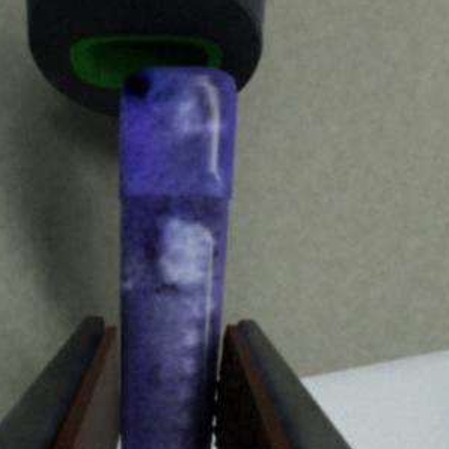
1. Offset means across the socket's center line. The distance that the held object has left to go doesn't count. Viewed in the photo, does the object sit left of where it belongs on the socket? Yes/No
No

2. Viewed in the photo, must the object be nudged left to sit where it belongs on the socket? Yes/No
Yes

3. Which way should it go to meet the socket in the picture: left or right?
Left

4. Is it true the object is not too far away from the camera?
Yes

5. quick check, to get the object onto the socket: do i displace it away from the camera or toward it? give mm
away from the camera, 1.9 mm

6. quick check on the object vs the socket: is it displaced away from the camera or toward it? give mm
toward the camera, 1.9 mm

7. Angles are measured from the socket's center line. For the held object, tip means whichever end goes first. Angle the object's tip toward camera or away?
away
